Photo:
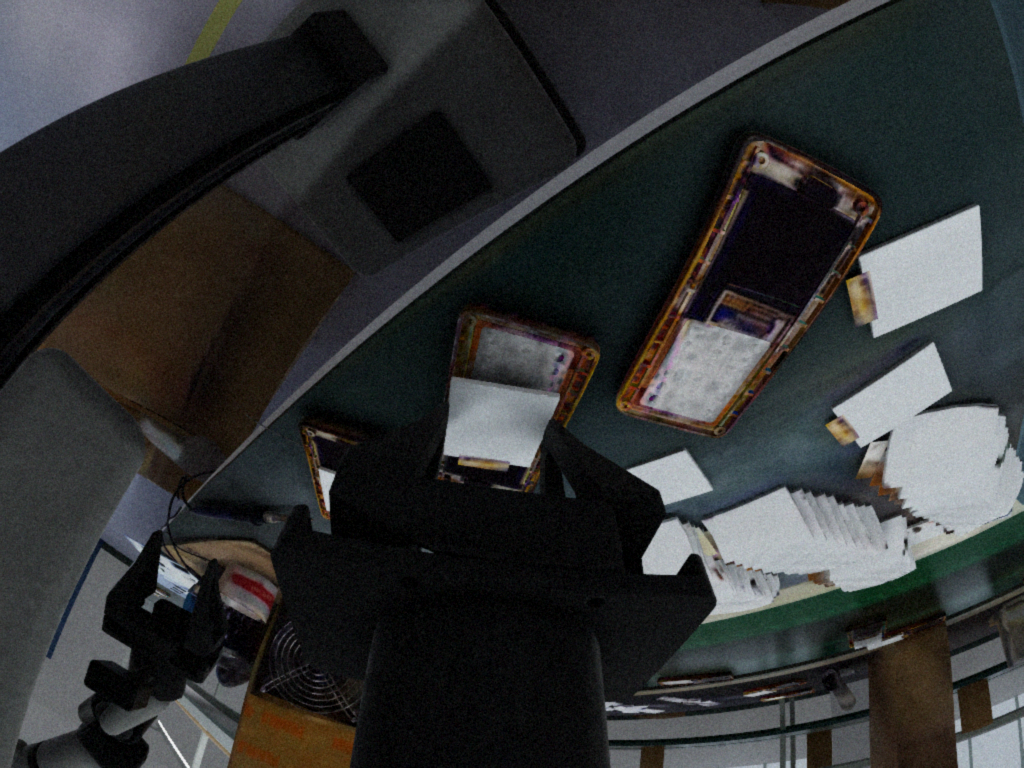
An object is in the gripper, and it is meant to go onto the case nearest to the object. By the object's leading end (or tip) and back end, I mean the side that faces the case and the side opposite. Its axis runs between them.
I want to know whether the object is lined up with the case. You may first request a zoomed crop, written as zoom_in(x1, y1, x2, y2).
zoom_in(340, 160, 740, 560)
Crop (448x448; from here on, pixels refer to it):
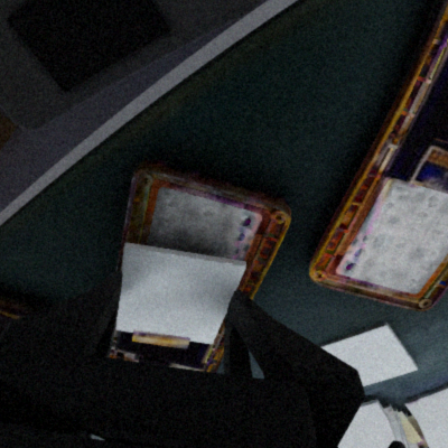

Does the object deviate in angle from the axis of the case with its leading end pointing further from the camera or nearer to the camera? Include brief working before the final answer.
If it were straight, the object would be seen about 51° from end-on
It's seen about 58° from end-on
Its back end leans 58 - 51 = 7° further from the camera, so its leading end points nearer to the camera
Answer: nearer

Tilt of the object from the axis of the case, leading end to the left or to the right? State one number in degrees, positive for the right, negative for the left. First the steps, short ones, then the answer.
Leading end at (174, 297)
10 mm back along its center line: (171, 319)
If it were straight, that would be at (169, 317)
The difference has a component of 2.6 px to the right
At about 2.74 px/mm, that's 2.6 / 2.74 = 0.9 mm
Its back end leans asin(0.9 / 10) = 5° that way, so its leading end points to the left
Answer: -5

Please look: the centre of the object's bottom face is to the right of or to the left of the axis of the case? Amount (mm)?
left, 1.8 mm

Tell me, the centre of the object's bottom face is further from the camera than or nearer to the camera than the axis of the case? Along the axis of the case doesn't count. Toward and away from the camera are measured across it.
nearer

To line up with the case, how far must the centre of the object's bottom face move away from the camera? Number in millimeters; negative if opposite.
+11.4

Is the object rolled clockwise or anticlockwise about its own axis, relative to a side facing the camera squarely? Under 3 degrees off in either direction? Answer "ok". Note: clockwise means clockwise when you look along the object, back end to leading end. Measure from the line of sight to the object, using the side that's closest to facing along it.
clockwise

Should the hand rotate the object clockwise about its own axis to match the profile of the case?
yes

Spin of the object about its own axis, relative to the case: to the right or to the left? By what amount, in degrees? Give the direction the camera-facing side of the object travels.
left, 2 degrees
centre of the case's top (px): (178, 301)
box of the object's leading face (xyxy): [116, 241, 246, 339]
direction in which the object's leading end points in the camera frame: [0.07, -0.79, 0.61]
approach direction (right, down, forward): [0.15, -0.70, 0.70]
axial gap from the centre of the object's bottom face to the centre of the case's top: 7.5 mm
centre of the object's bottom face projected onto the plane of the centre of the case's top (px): (177, 282)
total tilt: 8 degrees
